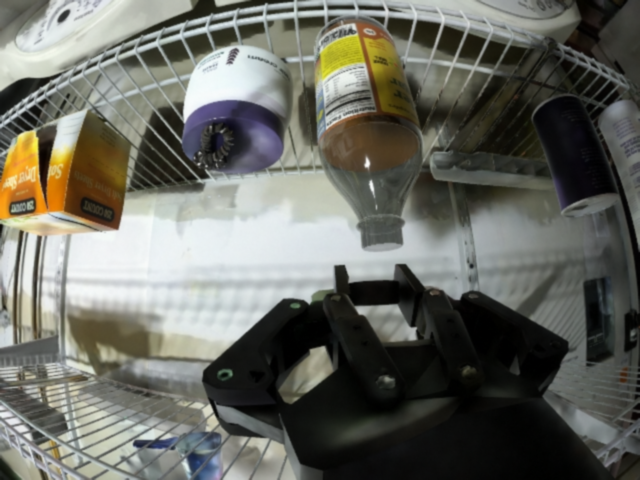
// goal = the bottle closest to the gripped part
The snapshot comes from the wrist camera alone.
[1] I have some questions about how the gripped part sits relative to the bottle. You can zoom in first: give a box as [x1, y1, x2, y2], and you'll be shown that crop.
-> [310, 230, 420, 340]
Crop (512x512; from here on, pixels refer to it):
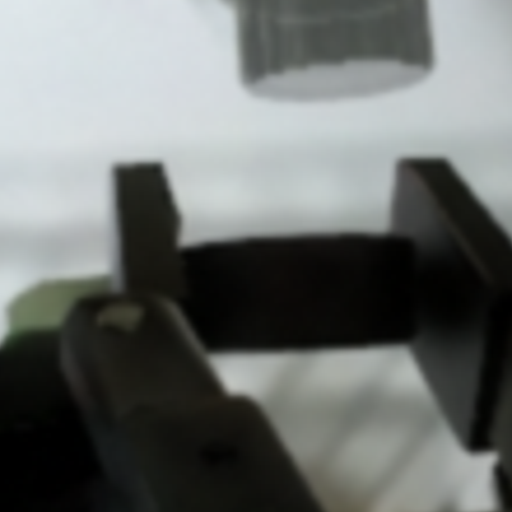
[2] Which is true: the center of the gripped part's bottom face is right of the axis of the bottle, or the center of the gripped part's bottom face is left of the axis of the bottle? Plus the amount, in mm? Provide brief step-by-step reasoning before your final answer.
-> Leading end at (293, 247), bottle at (337, 84)
Gap along the axis ≈ 19.8 mm
Pushed straight on, it lands at (284, 90)
Its miss has a component of 53.1 px left
Scale that way ≈ 7.94 px/mm
Offset = 53.1 / 7.94 = 6.7 mm
Answer: left, 6.7 mm
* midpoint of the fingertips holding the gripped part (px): (277, 229)
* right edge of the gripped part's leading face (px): (415, 240)
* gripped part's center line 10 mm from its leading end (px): (296, 328)
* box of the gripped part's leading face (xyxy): [171, 232, 414, 259]
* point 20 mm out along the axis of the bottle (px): (347, 244)
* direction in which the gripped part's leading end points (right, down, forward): [-0.01, -0.97, 0.25]
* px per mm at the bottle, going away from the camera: 1.7
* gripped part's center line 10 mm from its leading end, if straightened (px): (297, 328)
